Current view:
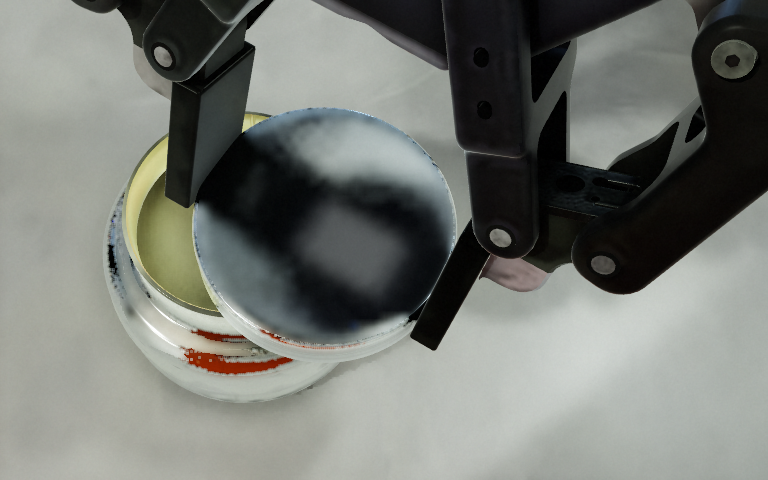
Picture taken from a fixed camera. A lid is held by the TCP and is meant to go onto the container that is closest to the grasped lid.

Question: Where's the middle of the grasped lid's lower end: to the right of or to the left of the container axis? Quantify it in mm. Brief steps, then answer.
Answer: Leading end at (325, 240), container at (238, 208)
Gap along the axis ≈ 4.9 mm
Pushed straight on, it lands at (324, 247)
Its miss has a component of 85.0 px right
Scale that way ≈ 3.91 px/mm
Offset = 85.0 / 3.91 = 21.7 mm
So: right, 21.7 mm

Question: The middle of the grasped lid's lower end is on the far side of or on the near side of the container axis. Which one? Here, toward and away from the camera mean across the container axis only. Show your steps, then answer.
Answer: Leading end at (325, 240), container at (238, 208)
Gap along the axis ≈ 4.9 mm
Pushed straight on, it lands at (324, 247)
Its miss has a component of 42.8 px to the near side
Scale that way ≈ 3.57 px/mm
Offset = 42.8 / 3.57 = 12.0 mm
So: near side

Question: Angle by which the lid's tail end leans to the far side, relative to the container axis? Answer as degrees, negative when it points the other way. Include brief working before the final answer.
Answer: If it were straight, the lid would be seen about 22° from end-on
It's seen about 23° from end-on
Its tail end leans 23 - 22 = 1° to the far side, so its leading end points to the near side
So: 1

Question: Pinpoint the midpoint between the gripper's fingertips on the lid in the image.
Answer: (312, 258)

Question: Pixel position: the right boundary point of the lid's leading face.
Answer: (448, 234)

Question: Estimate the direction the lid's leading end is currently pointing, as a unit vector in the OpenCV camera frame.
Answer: [-0.10, 0.38, 0.92]

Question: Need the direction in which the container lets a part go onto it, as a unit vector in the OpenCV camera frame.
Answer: [-0.10, 0.37, 0.92]

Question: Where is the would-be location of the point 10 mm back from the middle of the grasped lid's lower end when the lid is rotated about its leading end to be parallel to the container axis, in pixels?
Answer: (326, 224)
